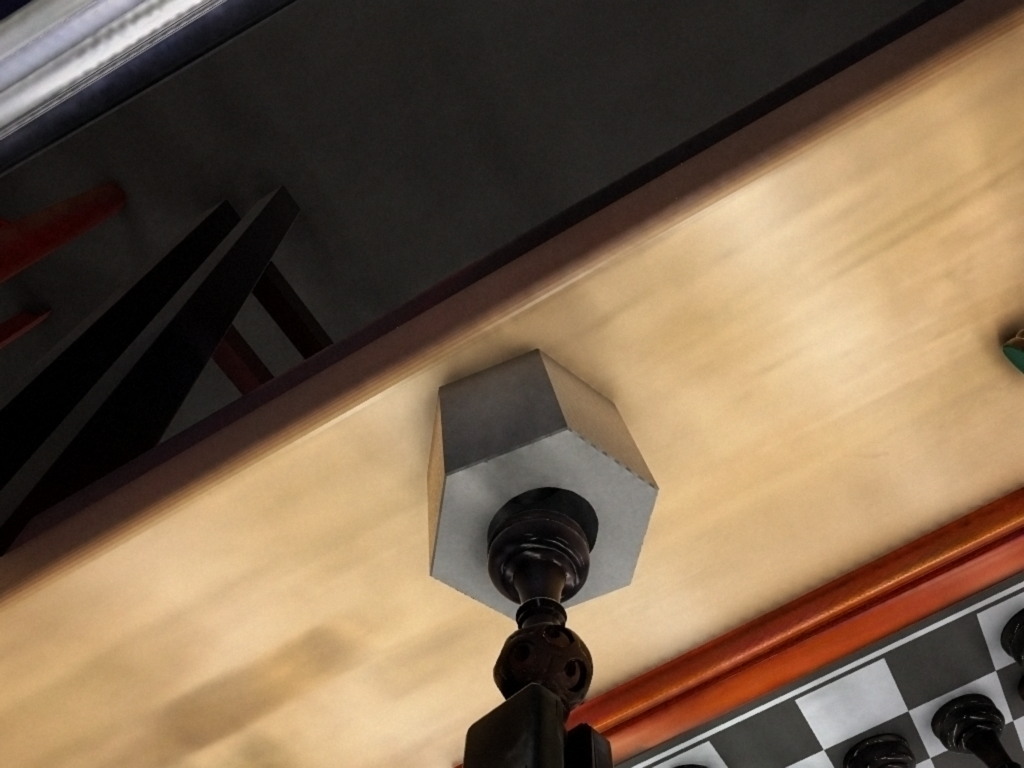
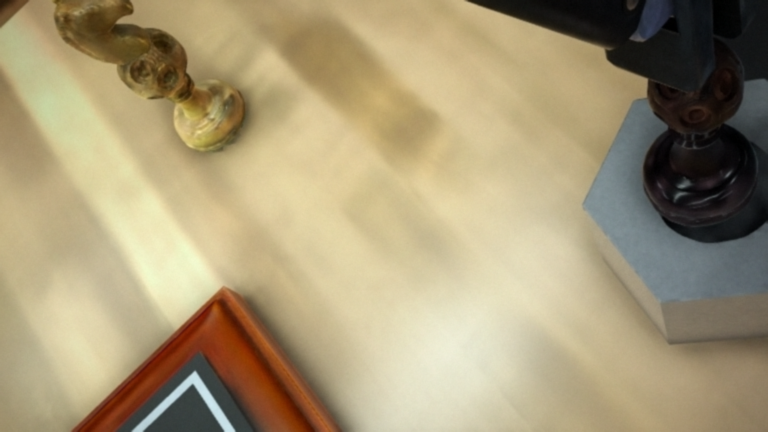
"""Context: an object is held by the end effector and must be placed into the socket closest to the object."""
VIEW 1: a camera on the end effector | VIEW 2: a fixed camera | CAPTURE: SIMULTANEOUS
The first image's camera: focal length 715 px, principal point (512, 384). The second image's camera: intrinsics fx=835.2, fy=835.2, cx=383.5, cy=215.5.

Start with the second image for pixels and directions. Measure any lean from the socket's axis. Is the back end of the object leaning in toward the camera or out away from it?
away

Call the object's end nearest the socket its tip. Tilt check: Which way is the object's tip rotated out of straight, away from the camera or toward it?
The tip is rotated 7° toward the camera.

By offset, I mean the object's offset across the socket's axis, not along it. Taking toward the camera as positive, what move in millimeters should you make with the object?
0.9 mm

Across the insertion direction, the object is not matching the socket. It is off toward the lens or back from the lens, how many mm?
Back from the lens, 0.9 mm.

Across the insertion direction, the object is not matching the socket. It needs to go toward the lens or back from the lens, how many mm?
Toward the lens, 0.9 mm.

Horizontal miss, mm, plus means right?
-3.5 mm

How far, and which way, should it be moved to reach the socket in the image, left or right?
3.5 mm right
